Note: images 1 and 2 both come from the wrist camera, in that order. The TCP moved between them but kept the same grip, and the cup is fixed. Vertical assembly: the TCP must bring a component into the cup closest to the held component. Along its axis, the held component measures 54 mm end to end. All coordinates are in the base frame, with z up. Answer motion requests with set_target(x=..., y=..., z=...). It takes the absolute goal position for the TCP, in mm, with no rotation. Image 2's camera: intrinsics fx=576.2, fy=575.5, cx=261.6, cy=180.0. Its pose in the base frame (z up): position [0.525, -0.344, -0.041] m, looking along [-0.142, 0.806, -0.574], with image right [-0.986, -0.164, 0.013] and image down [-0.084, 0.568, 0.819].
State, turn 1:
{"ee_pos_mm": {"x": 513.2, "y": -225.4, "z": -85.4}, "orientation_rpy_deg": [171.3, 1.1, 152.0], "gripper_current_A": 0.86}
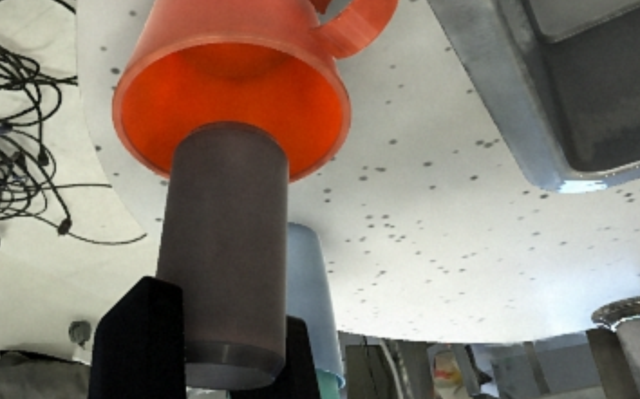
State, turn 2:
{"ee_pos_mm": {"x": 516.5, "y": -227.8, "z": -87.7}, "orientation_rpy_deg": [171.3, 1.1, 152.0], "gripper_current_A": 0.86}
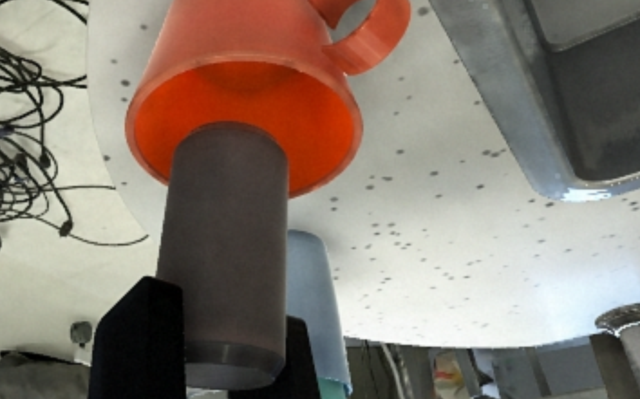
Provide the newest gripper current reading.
0.86 A
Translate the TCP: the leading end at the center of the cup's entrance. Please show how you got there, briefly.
Now at {"x": 516.5, "y": -227.8, "z": -87.7}
Move by {"x": -3.1, "y": 0.1, "z": -2.8}
x: 516.5 - 3.1 = 513.4
y: -227.8 + 0.1 = -227.7
z: -87.7 - 2.8 = -90.5
=> set_target(x=513.4, y=-227.7, z=-90.5)
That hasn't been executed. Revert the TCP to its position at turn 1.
set_target(x=513.2, y=-225.4, z=-85.4)
